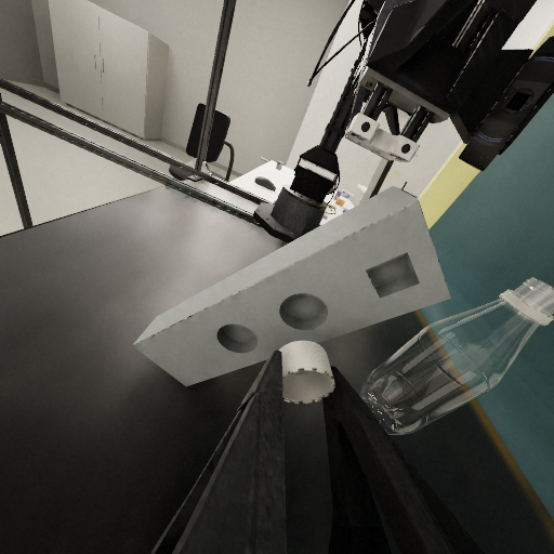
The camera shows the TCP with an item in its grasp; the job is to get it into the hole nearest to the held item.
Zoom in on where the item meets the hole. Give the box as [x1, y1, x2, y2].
[220, 280, 380, 440]
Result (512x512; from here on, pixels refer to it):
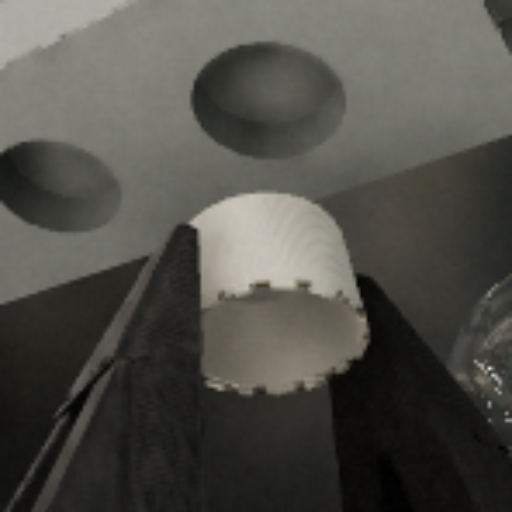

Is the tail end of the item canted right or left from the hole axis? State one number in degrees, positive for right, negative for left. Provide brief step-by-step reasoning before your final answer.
Leading end at [258, 246]
10 mm back along its center line: [266, 296]
If it were straight, that would be at [257, 296]
The difference has a component of 9.0 px right
At about 6.04 px/mm, that's 9.0 / 6.04 = 1.5 mm
Its tail end leans asin(1.5 / 10) = 9° that way, so its leading end points left
Final answer: 9

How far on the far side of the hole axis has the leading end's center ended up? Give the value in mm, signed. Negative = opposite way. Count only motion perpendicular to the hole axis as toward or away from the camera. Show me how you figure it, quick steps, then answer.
Leading end at [258, 246], hole at [267, 104]
Gap along the axis ≈ 25.6 mm
Pushed straight in, it lands at [261, 143]
Its miss has a component of 39.9 px away from the camera
Scale that way ≈ 3.62 px/mm
Offset = 39.9 / 3.62 = 11.0 mm
Final answer: 11.0
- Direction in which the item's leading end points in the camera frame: [-0.03, -0.53, 0.85]
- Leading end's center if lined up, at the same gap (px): [265, 204]
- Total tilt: 9°
